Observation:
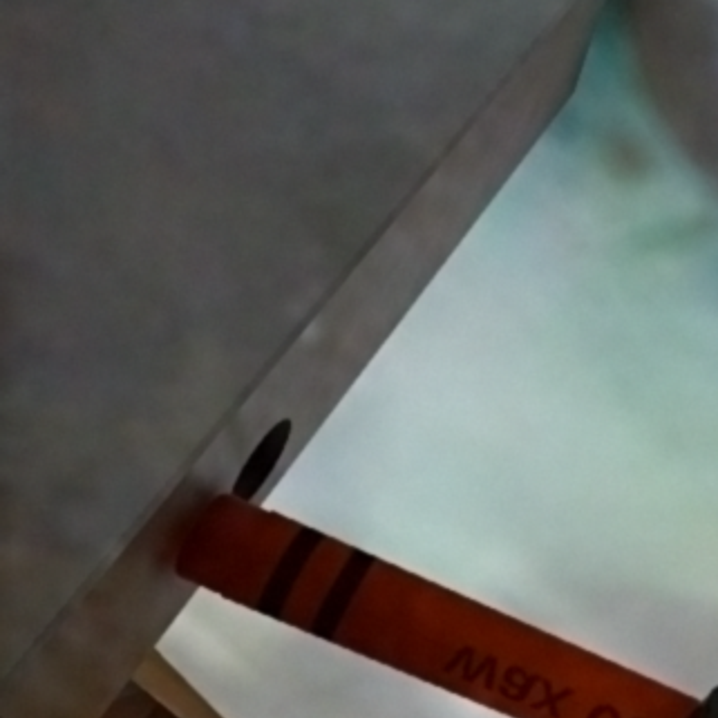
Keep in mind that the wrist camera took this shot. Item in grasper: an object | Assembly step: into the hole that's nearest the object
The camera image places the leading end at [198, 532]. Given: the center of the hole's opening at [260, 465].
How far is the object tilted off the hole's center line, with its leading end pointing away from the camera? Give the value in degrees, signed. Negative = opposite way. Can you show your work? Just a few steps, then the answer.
If it were straight, the object would be seen about 77° from end-on
It's seen about 79° from end-on
Its back end leans 79 - 77 = 2° further from the camera, so its leading end points nearer to the camera
So: -2
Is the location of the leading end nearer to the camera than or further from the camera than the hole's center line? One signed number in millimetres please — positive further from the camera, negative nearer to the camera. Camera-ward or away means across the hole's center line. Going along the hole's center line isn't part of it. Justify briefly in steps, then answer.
Leading end at [198, 532], hole at [260, 465]
Gap along the axis ≈ 0.4 mm
Pushed straight in, it lands at [193, 529]
Its miss has a component of 21.1 px nearer to the camera
Scale that way ≈ 2.99 px/mm
Offset = 21.1 / 2.99 = 7.1 mm
So: -7.1
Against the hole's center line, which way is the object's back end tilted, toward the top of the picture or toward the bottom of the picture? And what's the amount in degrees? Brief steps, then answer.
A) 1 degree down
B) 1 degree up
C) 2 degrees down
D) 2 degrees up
Leading end at [198, 532]
30 mm back along its center line: [538, 678]
If it were straight, that would be at [533, 691]
The difference has a component of 14.2 px toward the top of the picture
At about 11.54 px/mm, that's 14.2 / 11.54 = 1.2 mm
Its back end leans asin(1.2 / 30) = 2° that way, so its leading end points toward the bottom of the picture
So: D
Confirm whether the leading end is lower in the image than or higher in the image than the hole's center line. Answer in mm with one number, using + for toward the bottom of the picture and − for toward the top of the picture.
+7.3
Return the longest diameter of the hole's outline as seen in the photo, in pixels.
109
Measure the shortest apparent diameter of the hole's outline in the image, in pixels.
26
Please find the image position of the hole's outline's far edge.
[270, 472]
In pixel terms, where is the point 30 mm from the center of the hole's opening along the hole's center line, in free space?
[564, 616]
